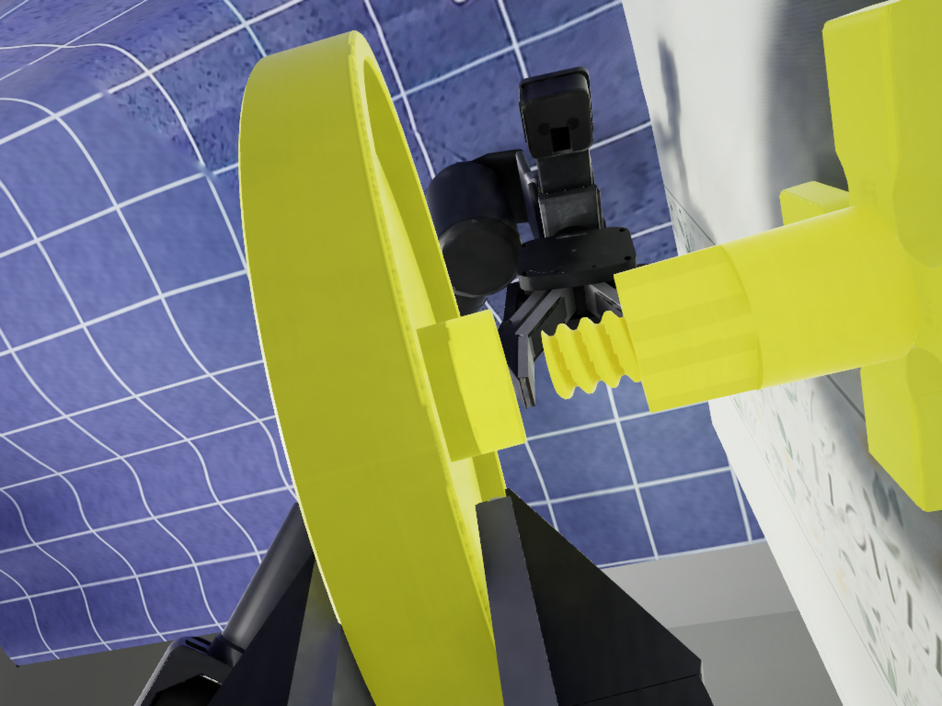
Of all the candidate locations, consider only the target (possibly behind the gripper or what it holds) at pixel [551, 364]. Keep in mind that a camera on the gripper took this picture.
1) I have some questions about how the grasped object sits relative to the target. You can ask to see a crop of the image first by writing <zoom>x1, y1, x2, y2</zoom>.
<zoom>340, 220, 610, 490</zoom>
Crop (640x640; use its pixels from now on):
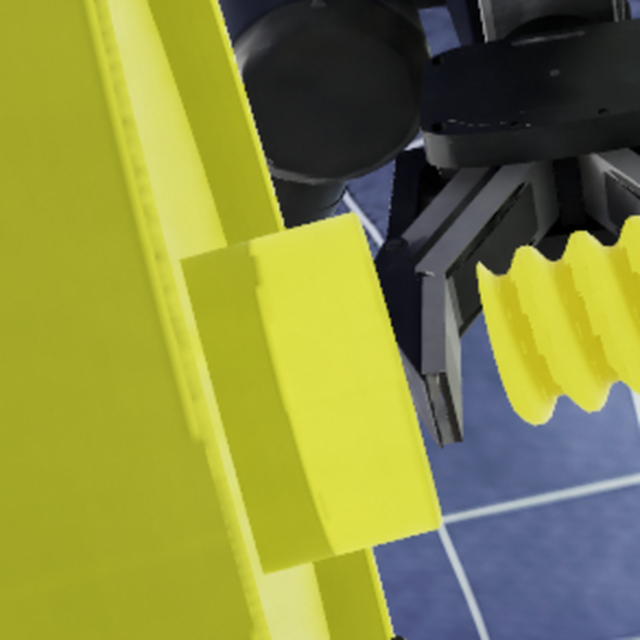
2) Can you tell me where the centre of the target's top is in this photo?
[500, 343]
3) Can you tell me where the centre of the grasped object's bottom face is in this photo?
[400, 368]
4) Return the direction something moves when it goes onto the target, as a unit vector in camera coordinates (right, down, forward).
[0.94, -0.25, -0.24]
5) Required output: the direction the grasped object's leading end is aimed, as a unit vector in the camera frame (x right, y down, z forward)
[0.96, -0.26, -0.04]
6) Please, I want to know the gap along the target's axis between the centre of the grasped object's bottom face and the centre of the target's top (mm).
13.1 mm
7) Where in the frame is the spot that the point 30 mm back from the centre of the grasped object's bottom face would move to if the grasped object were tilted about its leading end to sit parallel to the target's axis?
[182, 423]
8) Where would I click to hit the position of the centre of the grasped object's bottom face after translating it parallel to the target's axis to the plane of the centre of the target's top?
[500, 342]
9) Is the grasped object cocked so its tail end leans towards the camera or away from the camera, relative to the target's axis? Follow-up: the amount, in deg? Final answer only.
Towards, 12°
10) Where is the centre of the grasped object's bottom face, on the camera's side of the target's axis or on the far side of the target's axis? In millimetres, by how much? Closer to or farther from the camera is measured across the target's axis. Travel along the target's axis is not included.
Unclear from this view: probably between 9.0 mm to the camera's side and 2.0 mm to the far side. I'd look again from closer, or from another side.
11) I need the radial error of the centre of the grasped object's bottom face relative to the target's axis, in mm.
0.2 mm
